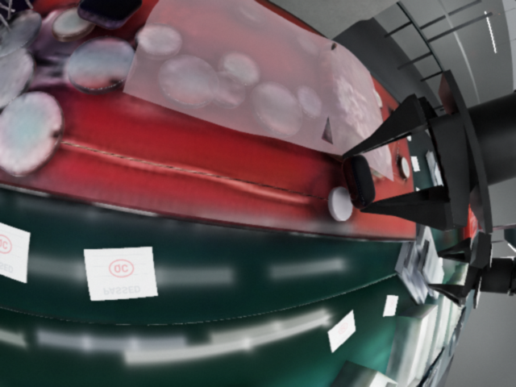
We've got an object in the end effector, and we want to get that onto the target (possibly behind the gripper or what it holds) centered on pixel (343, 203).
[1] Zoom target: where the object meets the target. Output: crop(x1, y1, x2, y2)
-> crop(290, 110, 410, 230)
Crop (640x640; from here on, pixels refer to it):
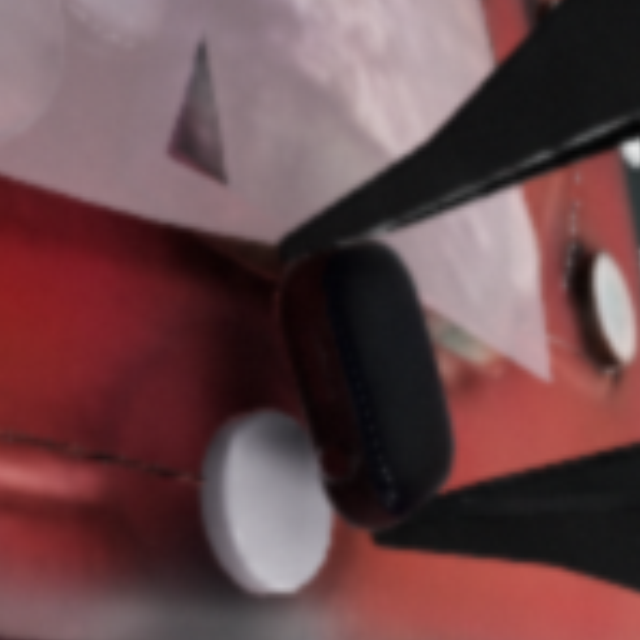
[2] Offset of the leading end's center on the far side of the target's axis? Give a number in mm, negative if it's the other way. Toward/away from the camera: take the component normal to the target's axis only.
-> +6
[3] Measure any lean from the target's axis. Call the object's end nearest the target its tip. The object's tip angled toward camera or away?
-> toward
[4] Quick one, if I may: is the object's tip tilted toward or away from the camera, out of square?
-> Toward
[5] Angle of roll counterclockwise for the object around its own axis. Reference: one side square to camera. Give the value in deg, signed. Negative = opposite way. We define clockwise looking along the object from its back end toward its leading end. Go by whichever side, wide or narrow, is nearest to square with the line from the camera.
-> +5
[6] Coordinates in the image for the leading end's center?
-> (339, 387)
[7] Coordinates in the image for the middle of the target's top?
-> (283, 498)
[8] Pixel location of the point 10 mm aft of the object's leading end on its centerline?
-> (393, 374)
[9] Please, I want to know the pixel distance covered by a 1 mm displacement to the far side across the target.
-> 3.6
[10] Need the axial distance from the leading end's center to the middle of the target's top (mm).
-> 11
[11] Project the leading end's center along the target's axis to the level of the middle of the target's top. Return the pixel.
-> (286, 399)
